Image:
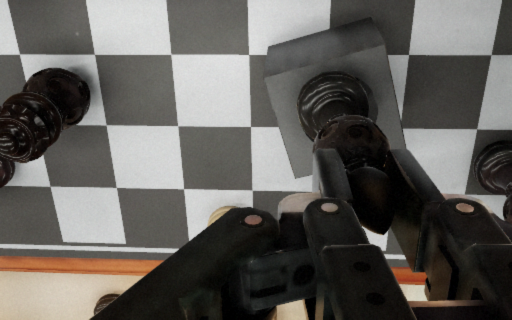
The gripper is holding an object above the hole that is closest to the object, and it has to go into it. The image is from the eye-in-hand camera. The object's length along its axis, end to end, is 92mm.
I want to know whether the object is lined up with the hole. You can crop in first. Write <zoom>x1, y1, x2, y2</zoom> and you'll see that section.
<zoom>240, 30, 510, 300</zoom>
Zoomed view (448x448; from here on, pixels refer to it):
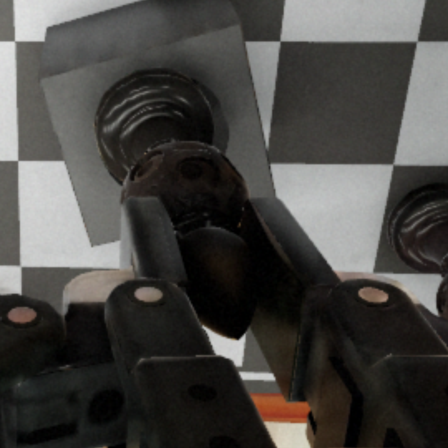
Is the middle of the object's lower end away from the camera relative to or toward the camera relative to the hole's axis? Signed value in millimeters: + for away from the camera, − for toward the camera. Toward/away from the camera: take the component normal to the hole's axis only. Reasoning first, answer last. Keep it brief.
Leading end at (149, 120), hole at (163, 138)
Gap along the axis ≈ 0.9 mm
Pushed straight in, it lands at (148, 119)
Its miss has a component of 21.2 px toward the camera
Scale that way ≈ 3.63 px/mm
Offset = 21.2 / 3.63 = 5.8 mm
Answer: -5.8
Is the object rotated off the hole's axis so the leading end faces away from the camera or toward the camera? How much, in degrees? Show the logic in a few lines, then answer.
Leading end at (149, 120)
50 mm back along its center line: (185, 217)
If it were straight, that would be at (162, 211)
The difference has a component of 10.1 px away from the camera
At about 4.34 px/mm, that's 10.1 / 4.34 = 2.3 mm
Its tail end leans asin(2.3 / 50) = 3° that way, so its leading end points toward the camera
Answer: Toward, 3°
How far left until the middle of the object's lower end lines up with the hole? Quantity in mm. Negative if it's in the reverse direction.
-2.8
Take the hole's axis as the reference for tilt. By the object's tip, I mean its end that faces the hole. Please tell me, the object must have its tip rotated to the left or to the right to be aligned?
To the right.
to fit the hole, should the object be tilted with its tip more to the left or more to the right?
right
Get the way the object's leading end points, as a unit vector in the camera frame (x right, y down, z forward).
[-0.03, -0.49, 0.87]
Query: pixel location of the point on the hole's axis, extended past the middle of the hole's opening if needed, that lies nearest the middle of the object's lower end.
(163, 139)
